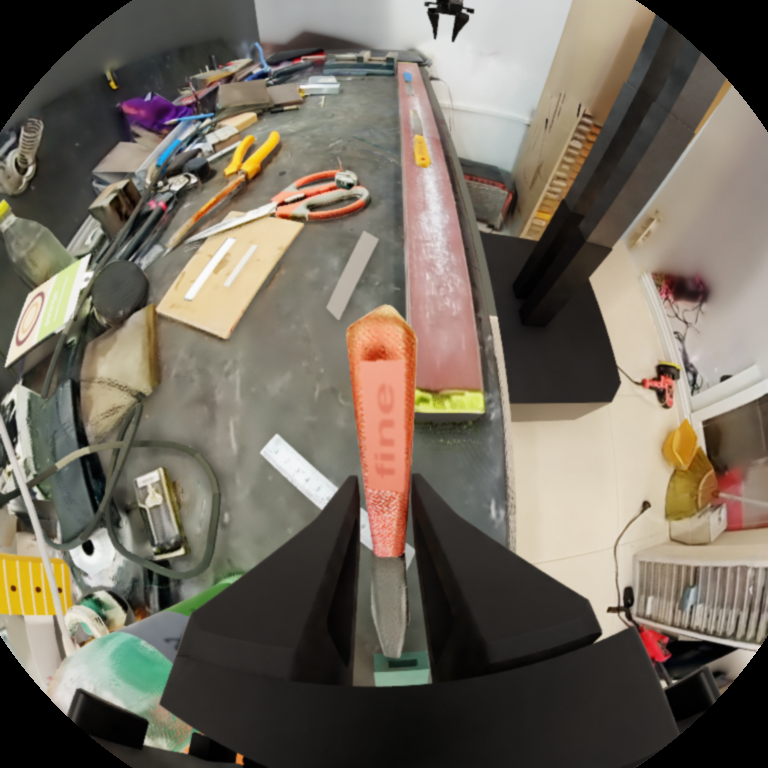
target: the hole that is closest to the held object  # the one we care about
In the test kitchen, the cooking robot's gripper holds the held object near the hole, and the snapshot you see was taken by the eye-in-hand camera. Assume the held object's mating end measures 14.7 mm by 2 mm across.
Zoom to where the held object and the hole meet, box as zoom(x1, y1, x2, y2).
zoom(340, 610, 440, 710)
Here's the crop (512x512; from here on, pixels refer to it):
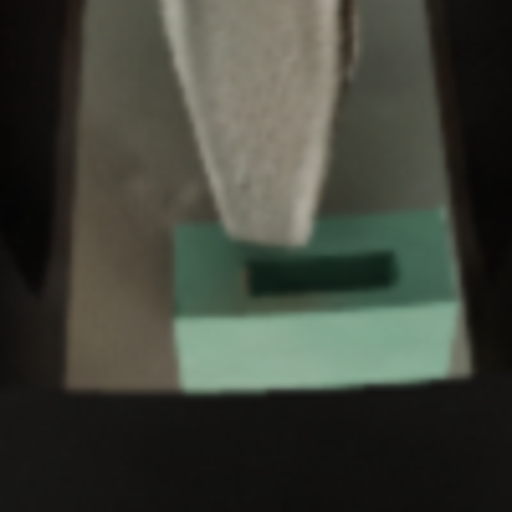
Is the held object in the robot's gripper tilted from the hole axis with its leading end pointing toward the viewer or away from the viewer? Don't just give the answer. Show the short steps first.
Leading end at (267, 239)
30 mm back along its center line: (263, 122)
If it were straight, that would be at (263, 108)
The difference has a component of 13.8 px toward the viewer
At about 7.33 px/mm, that's 13.8 / 7.33 = 1.9 mm
Its back end leans asin(1.9 / 30) = 4° that way, so its leading end points away from the viewer
Answer: Away
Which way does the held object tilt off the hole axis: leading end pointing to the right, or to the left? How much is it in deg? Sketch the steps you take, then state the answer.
Leading end at (267, 239)
30 mm back along its center line: (263, 122)
If it were straight, that would be at (263, 108)
The difference has a component of 0.2 px to the right
At about 9.84 px/mm, that's 0.2 / 9.84 = 0.0 mm
Its back end leans asin(0.0 / 30) = 0° that way
Answer: 0°
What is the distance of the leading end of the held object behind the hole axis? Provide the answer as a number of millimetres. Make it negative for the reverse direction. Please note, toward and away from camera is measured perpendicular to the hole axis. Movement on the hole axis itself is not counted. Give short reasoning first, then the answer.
Leading end at (267, 239), hole at (321, 274)
Gap along the axis ≈ 4.0 mm
Pushed straight in, it lands at (267, 254)
Its miss has a component of 20.5 px away from the viewer
Scale that way ≈ 6.71 px/mm
Offset = 20.5 / 6.71 = 3.1 mm
Answer: 3.1
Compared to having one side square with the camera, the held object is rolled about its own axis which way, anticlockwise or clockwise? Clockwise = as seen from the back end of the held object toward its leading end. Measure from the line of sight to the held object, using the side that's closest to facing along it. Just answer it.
Clockwise
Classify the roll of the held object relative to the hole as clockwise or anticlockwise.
Clockwise
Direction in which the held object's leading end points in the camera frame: [0.03, 0.97, 0.25]
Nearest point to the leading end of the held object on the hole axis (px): (321, 260)
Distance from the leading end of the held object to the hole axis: 6.9 mm
